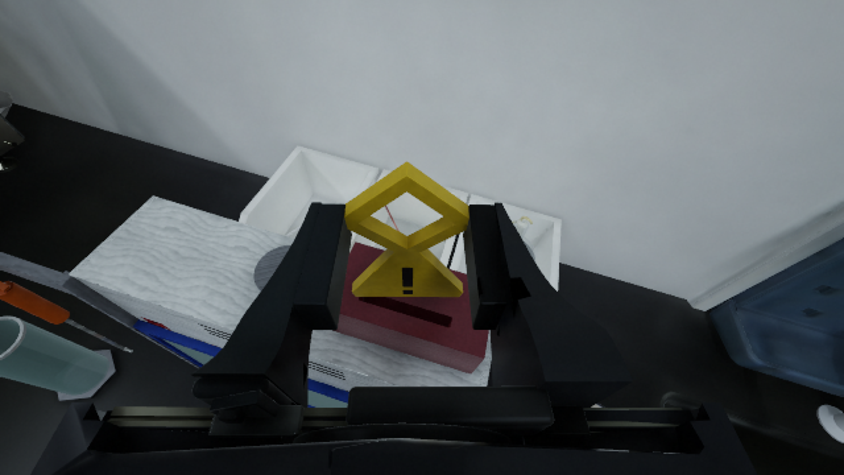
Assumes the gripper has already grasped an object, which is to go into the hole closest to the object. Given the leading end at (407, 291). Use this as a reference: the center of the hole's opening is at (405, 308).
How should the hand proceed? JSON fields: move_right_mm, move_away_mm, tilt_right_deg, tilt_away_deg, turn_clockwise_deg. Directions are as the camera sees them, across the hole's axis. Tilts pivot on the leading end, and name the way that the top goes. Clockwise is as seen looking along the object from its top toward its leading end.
{"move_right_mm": -0.2, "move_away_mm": 2.8, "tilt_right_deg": 3, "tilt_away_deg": 3, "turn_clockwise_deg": 16}

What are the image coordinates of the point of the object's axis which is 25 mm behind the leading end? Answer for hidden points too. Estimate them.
(407, 271)

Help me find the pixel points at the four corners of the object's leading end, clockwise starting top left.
(355, 285), (459, 286), (460, 297), (354, 297)

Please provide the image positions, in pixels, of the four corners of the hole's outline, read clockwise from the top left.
(362, 290), (452, 317), (450, 328), (358, 300)

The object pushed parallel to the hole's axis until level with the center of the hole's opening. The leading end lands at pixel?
(405, 312)

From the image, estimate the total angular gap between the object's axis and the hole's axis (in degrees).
4.4
